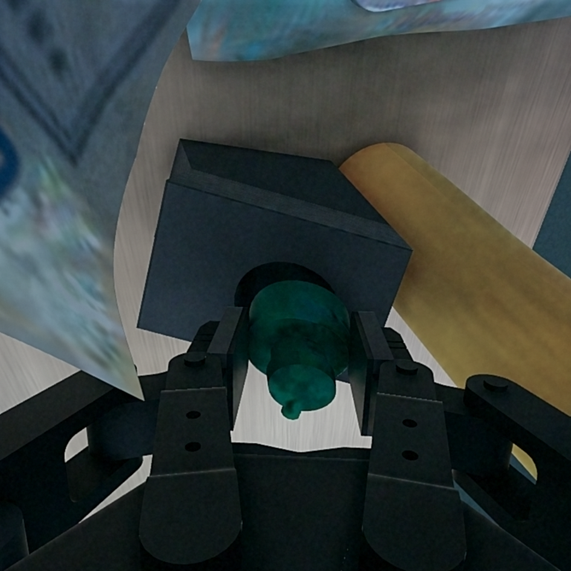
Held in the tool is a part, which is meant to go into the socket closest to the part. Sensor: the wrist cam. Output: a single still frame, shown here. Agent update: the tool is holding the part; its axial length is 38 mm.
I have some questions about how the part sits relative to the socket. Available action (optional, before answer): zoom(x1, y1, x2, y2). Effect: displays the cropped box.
zoom(170, 210, 440, 480)
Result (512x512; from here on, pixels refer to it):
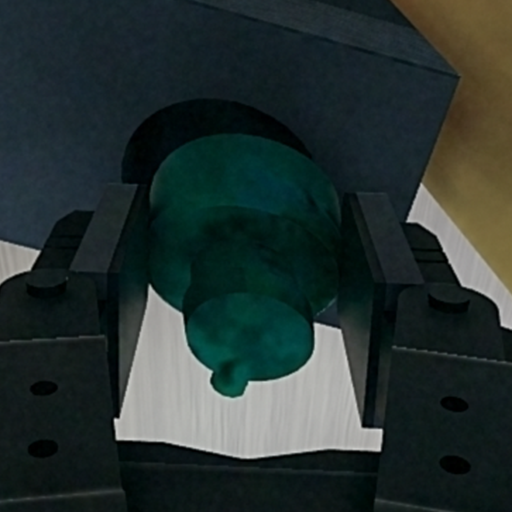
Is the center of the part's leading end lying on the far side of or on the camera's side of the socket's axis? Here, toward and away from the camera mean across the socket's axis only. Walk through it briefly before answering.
Leading end at (245, 203), socket at (221, 181)
Gap along the axis ≈ 5.8 mm
Pushed straight in, it lands at (245, 191)
Its miss has a component of 10.0 px away from the camera
Scale that way ≈ 4.9 px/mm
Offset = 10.0 / 4.9 = 2.0 mm
Final answer: Far side
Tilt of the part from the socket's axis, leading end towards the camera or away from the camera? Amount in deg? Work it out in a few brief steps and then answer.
If it were straight, the part would be seen about 22° from end-on
It's seen about 35° from end-on
Its rear end leans 35 - 22 = 13° away from the camera, so its leading end points towards the camera
Final answer: Towards, 13°
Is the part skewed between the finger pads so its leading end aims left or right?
Left
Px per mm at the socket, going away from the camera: 4.9
